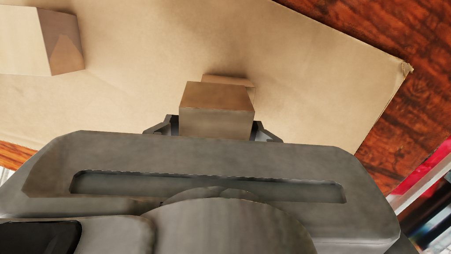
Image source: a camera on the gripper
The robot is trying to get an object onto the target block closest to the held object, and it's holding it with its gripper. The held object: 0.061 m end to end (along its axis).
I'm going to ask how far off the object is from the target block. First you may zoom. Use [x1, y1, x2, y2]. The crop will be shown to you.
[150, 30, 290, 170]
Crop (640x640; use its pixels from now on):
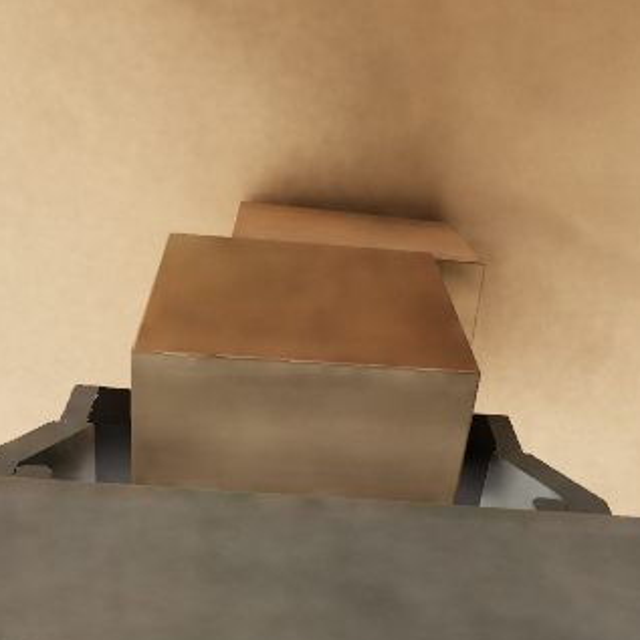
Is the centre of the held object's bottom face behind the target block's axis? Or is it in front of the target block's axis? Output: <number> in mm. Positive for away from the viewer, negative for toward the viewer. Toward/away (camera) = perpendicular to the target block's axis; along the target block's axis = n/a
-5.5
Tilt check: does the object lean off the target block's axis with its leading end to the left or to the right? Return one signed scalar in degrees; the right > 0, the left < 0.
1
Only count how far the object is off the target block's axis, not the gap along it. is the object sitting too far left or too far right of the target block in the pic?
too far left
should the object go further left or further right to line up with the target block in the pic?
further right
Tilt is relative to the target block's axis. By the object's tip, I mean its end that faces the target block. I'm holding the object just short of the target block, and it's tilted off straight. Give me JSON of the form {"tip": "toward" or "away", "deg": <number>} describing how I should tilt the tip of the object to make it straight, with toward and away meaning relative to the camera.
{"tip": "away", "deg": 9}
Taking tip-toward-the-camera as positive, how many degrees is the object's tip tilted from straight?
9 degrees
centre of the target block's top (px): (345, 370)
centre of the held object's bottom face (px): (291, 361)
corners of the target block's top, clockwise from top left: (228, 236), (487, 262), (450, 489), (212, 471)
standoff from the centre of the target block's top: 5.5 mm
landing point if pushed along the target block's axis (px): (291, 355)
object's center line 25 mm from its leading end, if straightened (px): (292, 395)
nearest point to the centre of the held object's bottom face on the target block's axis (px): (347, 377)
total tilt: 9 deg
